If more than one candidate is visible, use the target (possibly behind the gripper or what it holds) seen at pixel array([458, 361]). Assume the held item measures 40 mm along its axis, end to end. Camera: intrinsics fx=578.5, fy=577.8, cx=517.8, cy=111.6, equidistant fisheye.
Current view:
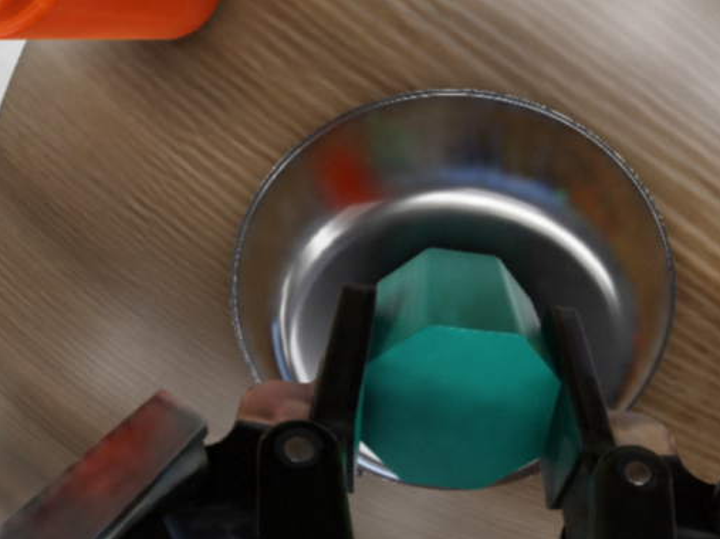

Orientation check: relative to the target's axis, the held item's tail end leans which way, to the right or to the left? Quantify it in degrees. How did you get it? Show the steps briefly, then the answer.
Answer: Leading end at [451, 320]
30 mm back along its center line: [456, 386]
If it were straight, that would be at [454, 387]
The difference has a component of 2.2 px to the right
At about 5.1 px/mm, that's 2.2 / 5.1 = 0.4 mm
Its tail end leans asin(0.4 / 30) = 1° that way, so its leading end points to the left
So: right, 1°
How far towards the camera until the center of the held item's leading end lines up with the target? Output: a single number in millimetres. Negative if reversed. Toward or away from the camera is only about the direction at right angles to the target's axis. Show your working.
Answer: Leading end at [451, 320], target at [458, 361]
Gap along the axis ≈ 3.0 mm
Pushed straight on, it lands at [450, 315]
Its miss has a component of 46.1 px nearer to the camera
Scale that way ≈ 3.41 px/mm
Offset = 46.1 / 3.41 = 13.5 mm
So: -13.5
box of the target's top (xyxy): [283, 193, 628, 487]
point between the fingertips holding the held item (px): [458, 327]
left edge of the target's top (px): [285, 361]
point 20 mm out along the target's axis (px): [461, 404]
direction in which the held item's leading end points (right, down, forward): [-0.14, -0.10, 0.98]
